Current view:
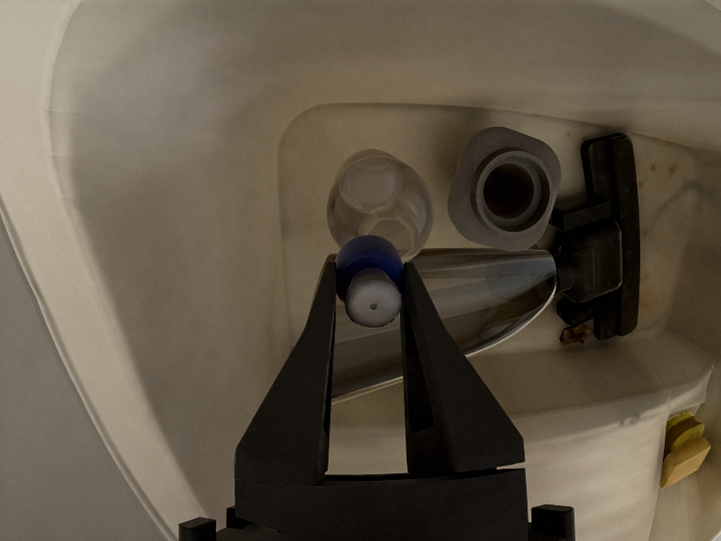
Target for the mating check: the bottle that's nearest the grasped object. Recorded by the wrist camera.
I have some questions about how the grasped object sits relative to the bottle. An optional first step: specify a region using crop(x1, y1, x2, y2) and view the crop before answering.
crop(270, 160, 440, 330)
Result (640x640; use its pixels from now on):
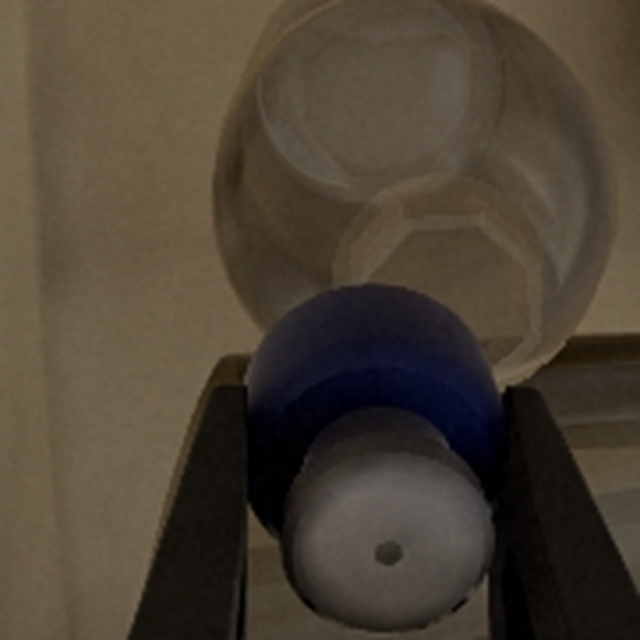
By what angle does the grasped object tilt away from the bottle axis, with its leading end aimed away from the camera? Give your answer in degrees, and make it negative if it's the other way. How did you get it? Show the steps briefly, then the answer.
Leading end at (368, 402)
30 mm back along its center line: (388, 553)
If it were straight, that would be at (380, 526)
The difference has a component of 29.6 px further from the camera
At about 10.61 px/mm, that's 29.6 / 10.61 = 2.8 mm
Its rear end leans asin(2.8 / 30) = 5° that way, so its leading end points nearer to the camera
=> -5
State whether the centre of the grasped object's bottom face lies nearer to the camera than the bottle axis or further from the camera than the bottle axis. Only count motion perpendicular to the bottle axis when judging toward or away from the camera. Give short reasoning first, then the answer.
Leading end at (368, 402), bottle at (448, 307)
Gap along the axis ≈ 3.3 mm
Pushed straight on, it lands at (367, 391)
Its miss has a component of 67.6 px further from the camera
Scale that way ≈ 8.99 px/mm
Offset = 67.6 / 8.99 = 7.5 mm
=> Further
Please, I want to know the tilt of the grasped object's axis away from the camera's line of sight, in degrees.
26°
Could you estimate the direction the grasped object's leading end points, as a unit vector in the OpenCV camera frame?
[-0.04, -0.44, 0.90]
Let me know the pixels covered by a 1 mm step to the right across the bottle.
9.5
